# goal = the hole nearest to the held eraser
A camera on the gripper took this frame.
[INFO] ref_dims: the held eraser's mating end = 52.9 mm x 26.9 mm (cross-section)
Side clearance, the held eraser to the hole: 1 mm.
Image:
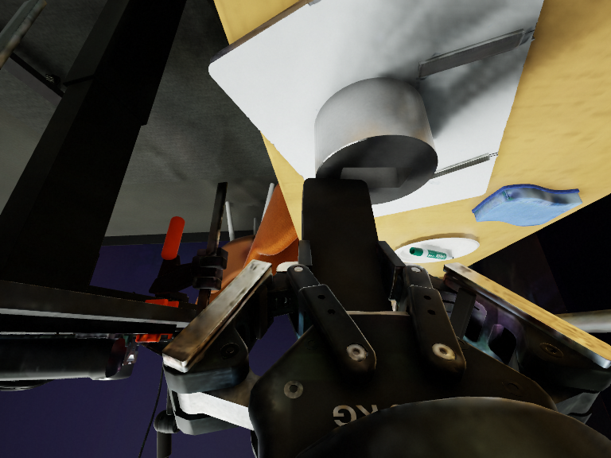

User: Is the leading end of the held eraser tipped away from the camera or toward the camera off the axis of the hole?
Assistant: away
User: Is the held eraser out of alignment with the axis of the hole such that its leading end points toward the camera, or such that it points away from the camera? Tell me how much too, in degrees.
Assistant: away, 10.9°
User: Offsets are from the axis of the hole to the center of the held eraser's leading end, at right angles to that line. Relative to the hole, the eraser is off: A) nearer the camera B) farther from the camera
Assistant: B
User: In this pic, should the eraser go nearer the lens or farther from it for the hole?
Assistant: Nearer
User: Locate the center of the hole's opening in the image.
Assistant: (373, 178)
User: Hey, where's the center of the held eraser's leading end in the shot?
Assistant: (332, 189)
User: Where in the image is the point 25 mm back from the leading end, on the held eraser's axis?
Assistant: (335, 212)
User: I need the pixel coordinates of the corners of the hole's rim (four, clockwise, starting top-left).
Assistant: (342, 167), (414, 167), (401, 187), (337, 188)
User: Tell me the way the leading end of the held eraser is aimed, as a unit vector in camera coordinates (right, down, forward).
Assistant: [-0.01, -0.83, 0.56]
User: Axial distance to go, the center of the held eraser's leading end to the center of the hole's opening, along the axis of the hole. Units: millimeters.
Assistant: 3.3 mm
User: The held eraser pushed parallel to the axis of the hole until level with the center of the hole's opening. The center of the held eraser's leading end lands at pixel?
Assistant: (332, 185)
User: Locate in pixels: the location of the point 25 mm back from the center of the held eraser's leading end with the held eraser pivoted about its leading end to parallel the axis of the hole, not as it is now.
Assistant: (334, 215)
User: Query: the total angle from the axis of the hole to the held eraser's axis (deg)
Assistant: 11.2°
